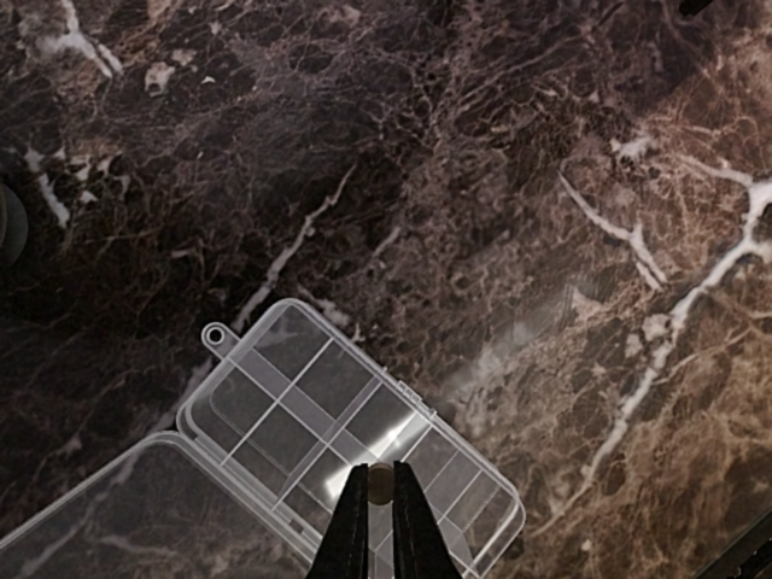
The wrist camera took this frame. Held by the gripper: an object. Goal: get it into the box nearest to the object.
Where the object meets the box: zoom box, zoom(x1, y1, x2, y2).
zoom(230, 279, 530, 579)
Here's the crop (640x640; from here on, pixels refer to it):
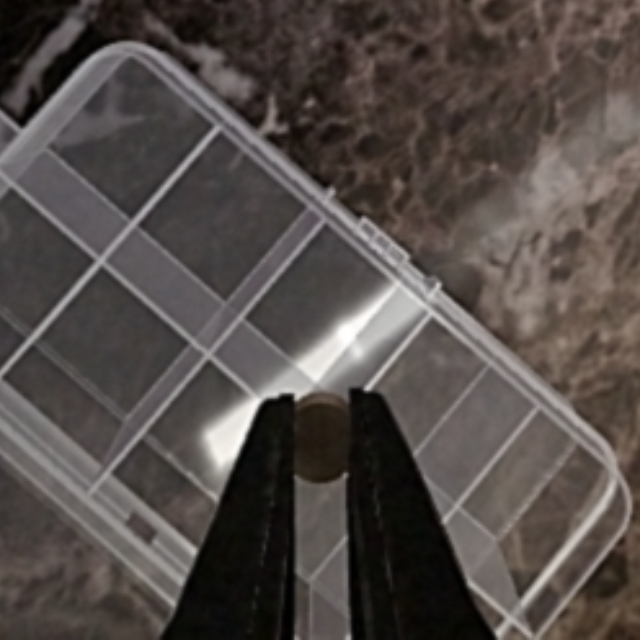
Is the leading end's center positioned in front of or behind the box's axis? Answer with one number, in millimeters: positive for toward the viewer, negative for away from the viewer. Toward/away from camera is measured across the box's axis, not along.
-10
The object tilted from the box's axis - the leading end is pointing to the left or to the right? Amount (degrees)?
0°
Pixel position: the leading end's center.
(320, 424)
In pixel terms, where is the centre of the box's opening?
(320, 333)
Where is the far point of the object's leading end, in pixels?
(320, 463)
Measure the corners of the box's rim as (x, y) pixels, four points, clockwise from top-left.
(324, 221), (428, 312), (316, 446), (211, 354)
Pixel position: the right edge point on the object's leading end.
(357, 423)
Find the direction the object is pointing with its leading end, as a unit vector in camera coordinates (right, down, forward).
[-0.03, 0.04, 1.00]
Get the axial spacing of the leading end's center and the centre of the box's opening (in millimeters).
9 mm
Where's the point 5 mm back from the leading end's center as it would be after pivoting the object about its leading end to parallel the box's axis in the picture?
(320, 446)
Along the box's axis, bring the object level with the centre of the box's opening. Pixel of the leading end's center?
(320, 390)
